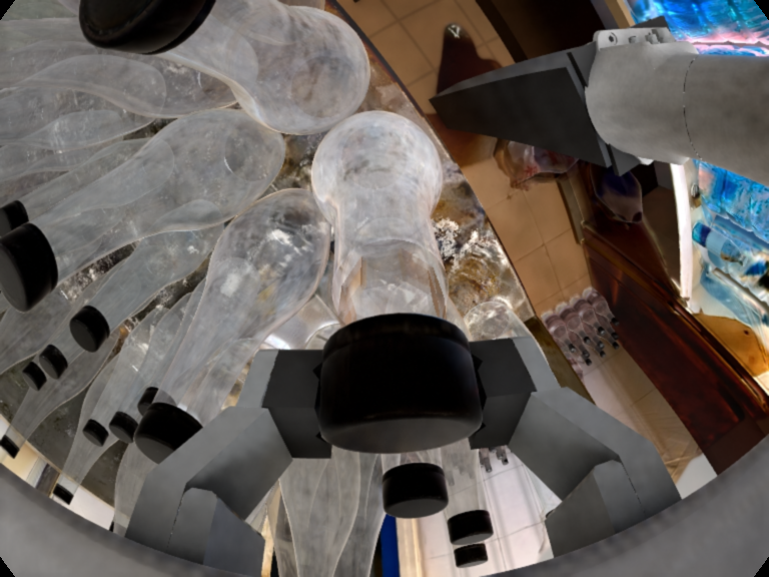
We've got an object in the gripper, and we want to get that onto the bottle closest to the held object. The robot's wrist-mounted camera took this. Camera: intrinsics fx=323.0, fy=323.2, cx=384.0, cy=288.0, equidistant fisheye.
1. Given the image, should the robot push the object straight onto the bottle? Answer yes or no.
No. Tilt the object's rear end 19.2° towards the camera, pivoting on its leading end. Shift the object 3.0 mm towards the camera. Then slide it straight on.
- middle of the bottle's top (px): [394, 324]
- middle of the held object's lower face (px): [396, 355]
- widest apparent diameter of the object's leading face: 146 px
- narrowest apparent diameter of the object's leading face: 72 px
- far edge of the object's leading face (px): [399, 384]
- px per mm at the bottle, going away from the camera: 3.7
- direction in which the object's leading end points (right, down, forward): [-0.04, -0.76, 0.65]
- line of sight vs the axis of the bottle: 36.6°
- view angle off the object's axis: 61.2°
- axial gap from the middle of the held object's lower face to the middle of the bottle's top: 6.6 mm
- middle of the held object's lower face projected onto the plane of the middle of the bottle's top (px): [394, 335]
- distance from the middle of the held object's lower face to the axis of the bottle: 3.0 mm
